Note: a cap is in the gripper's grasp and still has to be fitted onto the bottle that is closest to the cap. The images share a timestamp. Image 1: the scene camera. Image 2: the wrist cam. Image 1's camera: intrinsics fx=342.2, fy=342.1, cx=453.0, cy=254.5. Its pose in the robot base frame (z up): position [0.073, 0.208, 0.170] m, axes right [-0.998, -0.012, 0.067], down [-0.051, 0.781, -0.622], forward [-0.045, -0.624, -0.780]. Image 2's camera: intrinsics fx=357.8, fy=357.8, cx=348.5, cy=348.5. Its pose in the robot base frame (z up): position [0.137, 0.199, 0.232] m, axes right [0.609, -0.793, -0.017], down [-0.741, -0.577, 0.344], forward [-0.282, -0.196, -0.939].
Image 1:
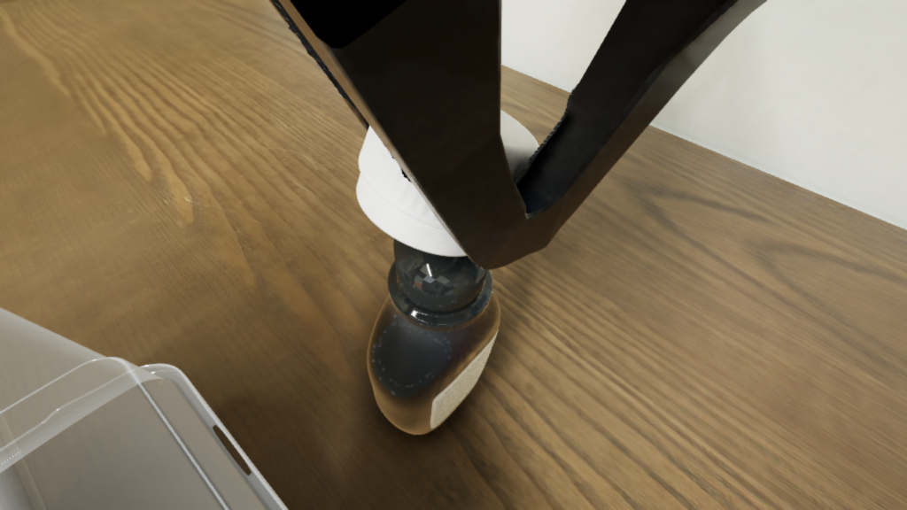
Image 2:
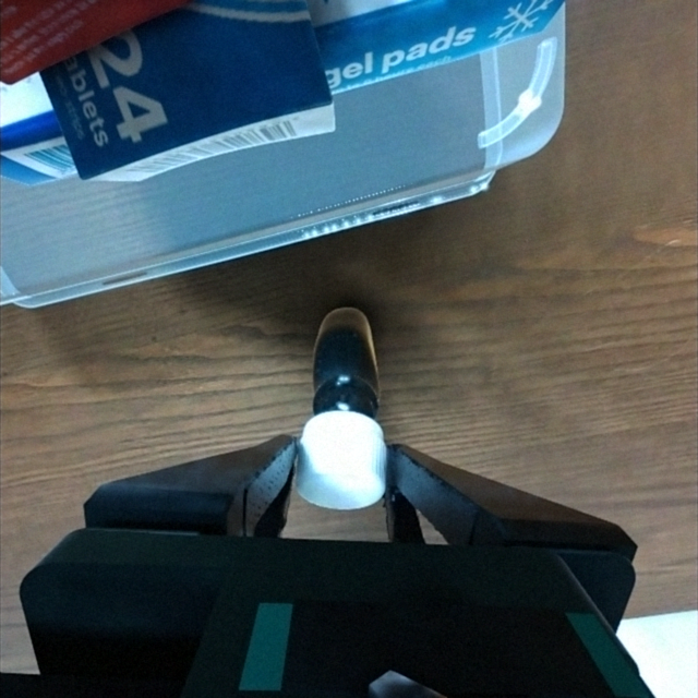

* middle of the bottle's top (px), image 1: [443, 243]
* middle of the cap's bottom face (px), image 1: [426, 209]
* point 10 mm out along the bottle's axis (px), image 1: [445, 214]
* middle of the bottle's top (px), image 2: [344, 425]
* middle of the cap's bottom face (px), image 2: [343, 434]
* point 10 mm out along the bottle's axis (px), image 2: [343, 439]
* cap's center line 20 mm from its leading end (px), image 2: [340, 487]
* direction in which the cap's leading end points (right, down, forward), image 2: [0.04, -0.68, 0.73]
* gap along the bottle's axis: 14.0 mm
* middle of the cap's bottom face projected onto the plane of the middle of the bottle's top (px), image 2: [344, 414]
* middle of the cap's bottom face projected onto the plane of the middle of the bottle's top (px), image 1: [426, 252]
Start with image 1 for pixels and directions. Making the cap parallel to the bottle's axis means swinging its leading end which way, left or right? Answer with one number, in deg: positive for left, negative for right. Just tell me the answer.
-19.2
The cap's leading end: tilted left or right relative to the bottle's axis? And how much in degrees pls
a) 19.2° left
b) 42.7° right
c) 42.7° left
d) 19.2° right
a
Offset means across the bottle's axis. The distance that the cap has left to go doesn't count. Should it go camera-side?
No.
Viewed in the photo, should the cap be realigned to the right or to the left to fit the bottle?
Right
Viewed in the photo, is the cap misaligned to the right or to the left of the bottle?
Left
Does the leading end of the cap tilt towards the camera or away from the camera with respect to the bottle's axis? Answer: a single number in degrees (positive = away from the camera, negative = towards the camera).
-12.9
